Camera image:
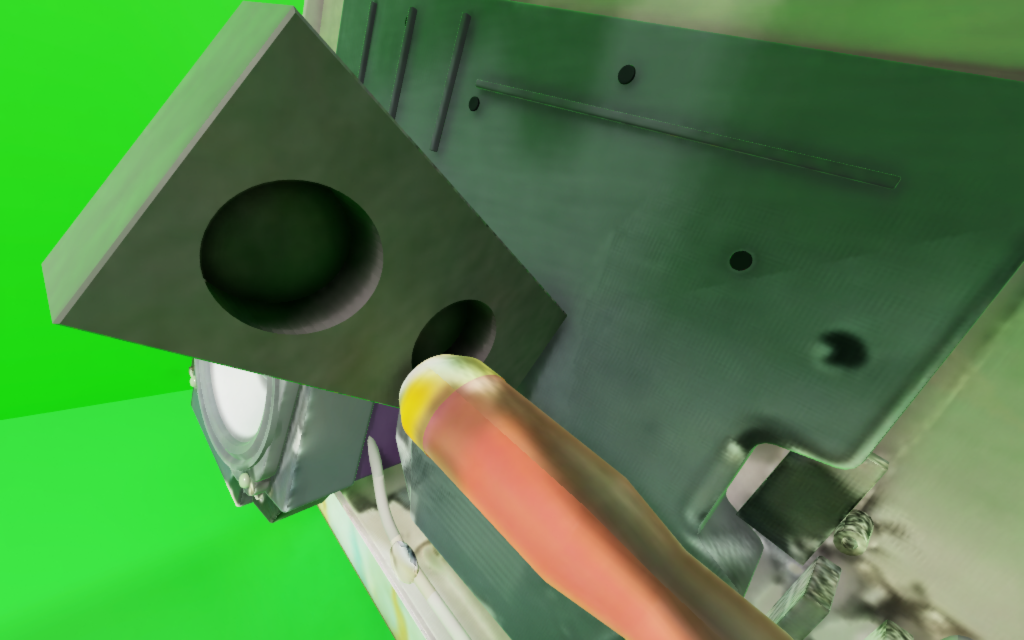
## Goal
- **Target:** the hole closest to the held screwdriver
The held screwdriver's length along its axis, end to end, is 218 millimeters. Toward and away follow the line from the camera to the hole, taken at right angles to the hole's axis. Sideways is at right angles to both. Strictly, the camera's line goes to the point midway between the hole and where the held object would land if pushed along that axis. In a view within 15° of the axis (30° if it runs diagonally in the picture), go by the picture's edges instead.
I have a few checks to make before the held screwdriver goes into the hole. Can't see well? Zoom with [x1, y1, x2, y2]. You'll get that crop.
[280, 110, 810, 640]
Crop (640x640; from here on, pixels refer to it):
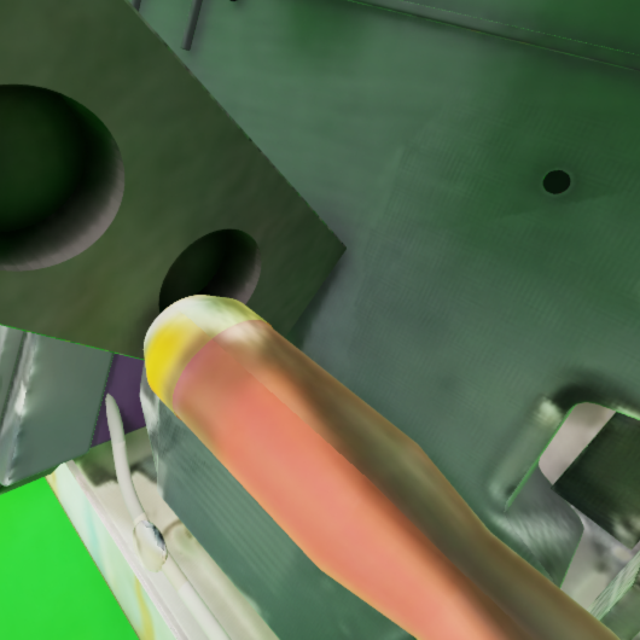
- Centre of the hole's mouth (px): (214, 284)
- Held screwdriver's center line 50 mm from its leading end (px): (341, 484)
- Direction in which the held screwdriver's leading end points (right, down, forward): [-0.70, -0.50, 0.52]
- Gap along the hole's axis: 0.0022 m
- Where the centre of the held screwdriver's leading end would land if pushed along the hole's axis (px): (177, 324)
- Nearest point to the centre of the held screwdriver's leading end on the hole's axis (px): (220, 288)
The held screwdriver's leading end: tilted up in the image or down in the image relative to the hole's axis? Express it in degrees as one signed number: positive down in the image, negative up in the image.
-1.4
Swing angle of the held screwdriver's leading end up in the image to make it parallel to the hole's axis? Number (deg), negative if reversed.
-1.4
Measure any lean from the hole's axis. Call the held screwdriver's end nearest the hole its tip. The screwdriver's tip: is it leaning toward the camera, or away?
toward
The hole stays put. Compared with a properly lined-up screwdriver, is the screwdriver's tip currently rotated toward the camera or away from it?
The tip is rotated 2.1° toward the camera.
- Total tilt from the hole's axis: 2.6°
